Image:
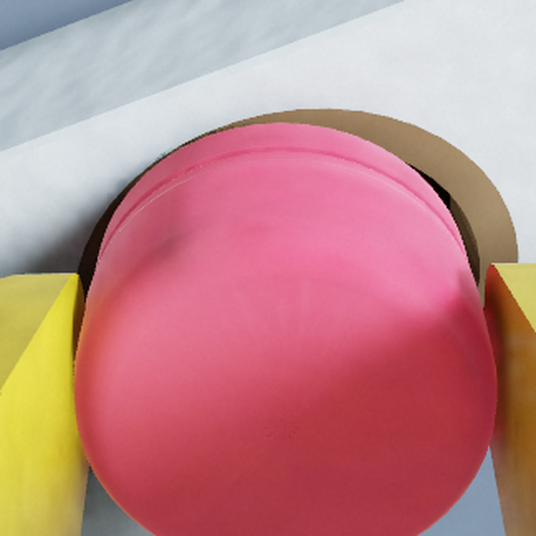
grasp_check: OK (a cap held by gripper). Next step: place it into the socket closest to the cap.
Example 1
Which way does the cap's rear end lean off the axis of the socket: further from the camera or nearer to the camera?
Nearer
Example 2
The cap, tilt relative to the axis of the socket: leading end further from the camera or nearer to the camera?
Further
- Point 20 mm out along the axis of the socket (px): (340, 486)
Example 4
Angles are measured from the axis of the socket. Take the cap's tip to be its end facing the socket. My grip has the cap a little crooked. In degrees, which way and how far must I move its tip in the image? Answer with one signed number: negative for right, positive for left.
6°
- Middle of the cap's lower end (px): (281, 285)
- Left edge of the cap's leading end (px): (101, 311)
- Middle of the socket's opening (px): (299, 295)
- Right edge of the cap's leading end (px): (466, 258)
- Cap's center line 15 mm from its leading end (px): (284, 409)
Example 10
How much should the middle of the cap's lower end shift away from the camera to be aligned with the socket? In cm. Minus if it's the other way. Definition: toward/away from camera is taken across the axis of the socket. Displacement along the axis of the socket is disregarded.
0.41
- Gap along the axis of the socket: 0.28 cm
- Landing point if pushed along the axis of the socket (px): (277, 262)
